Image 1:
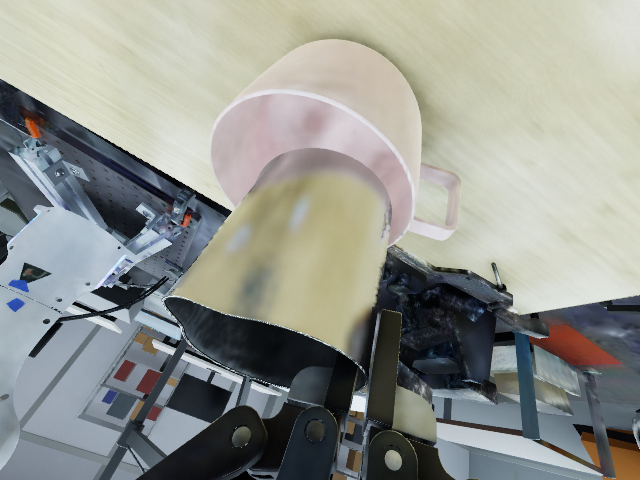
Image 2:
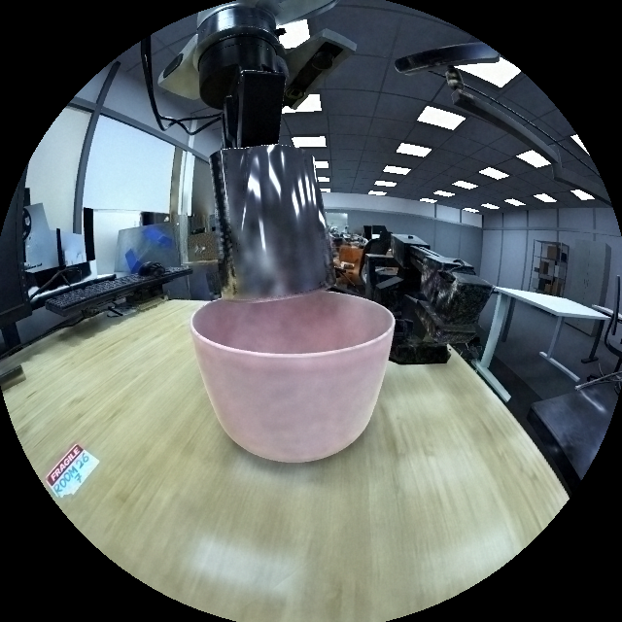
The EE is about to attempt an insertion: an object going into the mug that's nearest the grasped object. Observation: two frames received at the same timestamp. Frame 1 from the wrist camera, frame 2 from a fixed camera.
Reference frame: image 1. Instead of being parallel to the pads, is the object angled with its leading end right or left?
Left
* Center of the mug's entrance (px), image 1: [306, 197]
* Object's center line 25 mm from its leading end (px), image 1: [311, 241]

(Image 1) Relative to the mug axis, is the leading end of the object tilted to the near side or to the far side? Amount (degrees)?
7.7° to the far side

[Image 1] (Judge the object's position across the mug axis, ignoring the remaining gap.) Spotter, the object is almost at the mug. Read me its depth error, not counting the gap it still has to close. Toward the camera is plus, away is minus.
+9 mm

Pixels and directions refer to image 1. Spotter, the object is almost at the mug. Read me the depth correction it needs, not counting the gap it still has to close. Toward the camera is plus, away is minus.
-9 mm
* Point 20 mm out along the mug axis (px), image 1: [293, 222]
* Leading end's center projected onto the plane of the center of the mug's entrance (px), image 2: [279, 304]
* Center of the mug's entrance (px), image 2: [292, 309]
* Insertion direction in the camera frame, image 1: [0.31, -0.78, 0.55]
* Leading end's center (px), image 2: [279, 290]
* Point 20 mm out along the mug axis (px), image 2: [292, 277]
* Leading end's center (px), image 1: [322, 208]
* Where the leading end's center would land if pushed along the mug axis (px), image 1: [327, 196]
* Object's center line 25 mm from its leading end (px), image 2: [274, 252]

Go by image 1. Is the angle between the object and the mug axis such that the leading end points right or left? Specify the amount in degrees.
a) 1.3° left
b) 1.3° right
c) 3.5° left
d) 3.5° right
c

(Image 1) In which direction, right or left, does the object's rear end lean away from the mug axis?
Right
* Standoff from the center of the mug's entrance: 0.010 m
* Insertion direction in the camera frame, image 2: [-0.02, 0.96, 0.29]
